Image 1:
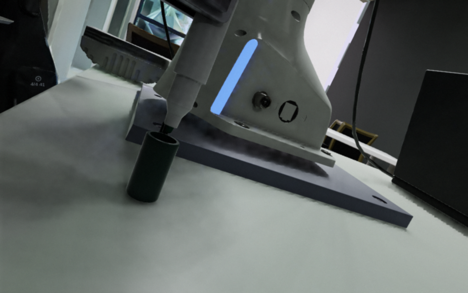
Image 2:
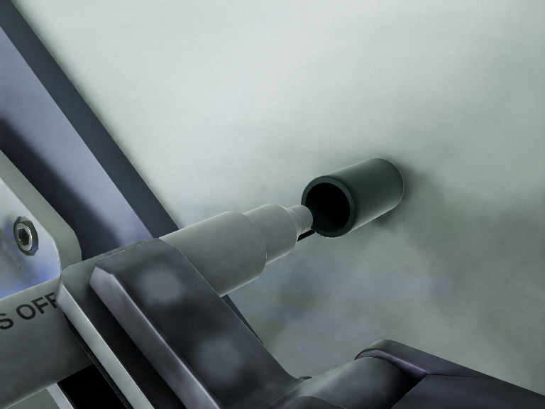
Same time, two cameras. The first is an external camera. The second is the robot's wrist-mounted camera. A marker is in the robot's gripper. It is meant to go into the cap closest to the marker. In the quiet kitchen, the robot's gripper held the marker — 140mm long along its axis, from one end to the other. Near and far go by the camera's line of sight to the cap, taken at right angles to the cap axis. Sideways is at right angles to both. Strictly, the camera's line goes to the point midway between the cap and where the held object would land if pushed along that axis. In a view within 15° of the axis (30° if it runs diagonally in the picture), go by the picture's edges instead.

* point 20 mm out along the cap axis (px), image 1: (177,100)
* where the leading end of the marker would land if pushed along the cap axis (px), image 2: (315,211)
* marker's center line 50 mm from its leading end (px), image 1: (204,40)
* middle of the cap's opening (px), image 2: (327,207)
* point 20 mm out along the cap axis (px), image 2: (286,225)
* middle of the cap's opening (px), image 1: (163,137)
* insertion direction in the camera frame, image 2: [0.57, -0.22, 0.79]
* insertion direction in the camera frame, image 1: [-0.39, 0.90, 0.19]
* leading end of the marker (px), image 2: (311,213)
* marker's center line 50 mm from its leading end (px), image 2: (175,274)
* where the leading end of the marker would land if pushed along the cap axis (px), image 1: (166,136)
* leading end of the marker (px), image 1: (167,132)
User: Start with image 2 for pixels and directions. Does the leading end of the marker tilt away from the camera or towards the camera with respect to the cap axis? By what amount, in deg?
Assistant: towards, 4°
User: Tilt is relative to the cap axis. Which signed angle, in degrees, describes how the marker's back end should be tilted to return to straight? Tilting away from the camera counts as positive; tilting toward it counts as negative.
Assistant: -4°
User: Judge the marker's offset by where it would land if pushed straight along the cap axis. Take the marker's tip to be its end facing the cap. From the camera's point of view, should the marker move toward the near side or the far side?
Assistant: Toward the near side.
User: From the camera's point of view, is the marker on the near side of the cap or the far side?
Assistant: The far side.
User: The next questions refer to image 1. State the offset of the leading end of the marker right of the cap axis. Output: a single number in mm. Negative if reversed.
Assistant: 1.1
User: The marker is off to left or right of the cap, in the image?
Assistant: Right
